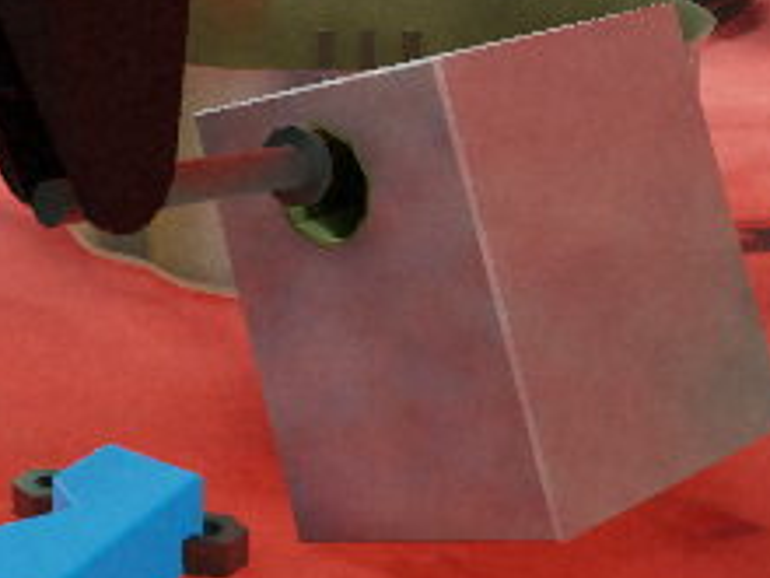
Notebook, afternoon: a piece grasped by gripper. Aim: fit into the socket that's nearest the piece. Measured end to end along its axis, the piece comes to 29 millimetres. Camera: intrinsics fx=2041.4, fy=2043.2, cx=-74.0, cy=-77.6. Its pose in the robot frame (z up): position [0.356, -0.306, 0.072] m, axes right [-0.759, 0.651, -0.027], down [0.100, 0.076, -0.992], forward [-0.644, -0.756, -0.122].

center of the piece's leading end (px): (310, 163)
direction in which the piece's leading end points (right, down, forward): [0.75, -0.02, 0.66]
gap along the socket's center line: 0.17 cm
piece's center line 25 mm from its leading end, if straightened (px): (84, 225)
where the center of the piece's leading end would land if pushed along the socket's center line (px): (324, 159)

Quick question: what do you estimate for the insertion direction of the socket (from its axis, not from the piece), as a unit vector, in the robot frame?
[-1.00, 0.00, 0.00]

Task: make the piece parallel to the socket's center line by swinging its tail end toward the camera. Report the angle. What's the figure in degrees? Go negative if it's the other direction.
-2

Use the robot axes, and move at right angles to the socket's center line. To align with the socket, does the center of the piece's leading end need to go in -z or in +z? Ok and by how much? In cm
-z, 0.22 cm

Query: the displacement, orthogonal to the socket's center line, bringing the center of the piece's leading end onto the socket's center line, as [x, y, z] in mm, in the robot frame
[0.0, -0.2, -2.2]

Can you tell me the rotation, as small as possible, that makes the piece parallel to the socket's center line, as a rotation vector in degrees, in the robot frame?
[0, 5, -1]

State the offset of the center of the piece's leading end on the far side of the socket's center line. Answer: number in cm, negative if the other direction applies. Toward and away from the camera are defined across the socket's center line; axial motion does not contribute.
-0.10

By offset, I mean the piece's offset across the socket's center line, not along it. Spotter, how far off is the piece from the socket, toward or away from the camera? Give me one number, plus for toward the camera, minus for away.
+1.0 mm

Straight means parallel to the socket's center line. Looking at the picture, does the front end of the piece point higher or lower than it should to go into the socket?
lower

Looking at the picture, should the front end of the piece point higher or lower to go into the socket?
higher

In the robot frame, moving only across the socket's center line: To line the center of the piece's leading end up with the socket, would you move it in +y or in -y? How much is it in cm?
-y, 0.02 cm
